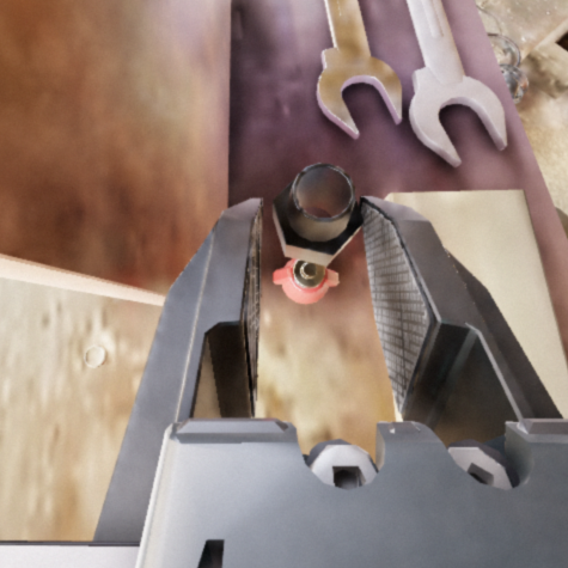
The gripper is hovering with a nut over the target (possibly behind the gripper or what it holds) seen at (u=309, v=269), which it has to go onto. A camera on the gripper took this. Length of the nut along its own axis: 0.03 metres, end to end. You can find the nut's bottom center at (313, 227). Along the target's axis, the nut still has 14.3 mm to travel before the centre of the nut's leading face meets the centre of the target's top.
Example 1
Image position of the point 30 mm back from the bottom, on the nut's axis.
(323, 191)
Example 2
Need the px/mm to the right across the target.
3.0
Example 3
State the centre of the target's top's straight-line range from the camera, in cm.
13.1 cm
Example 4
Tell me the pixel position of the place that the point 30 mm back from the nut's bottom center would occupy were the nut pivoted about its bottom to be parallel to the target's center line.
(324, 191)
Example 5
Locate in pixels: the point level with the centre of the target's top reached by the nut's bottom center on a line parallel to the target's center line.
(309, 238)
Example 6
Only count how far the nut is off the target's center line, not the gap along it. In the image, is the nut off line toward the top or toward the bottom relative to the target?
Toward the top
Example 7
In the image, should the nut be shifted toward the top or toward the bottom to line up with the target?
Toward the bottom
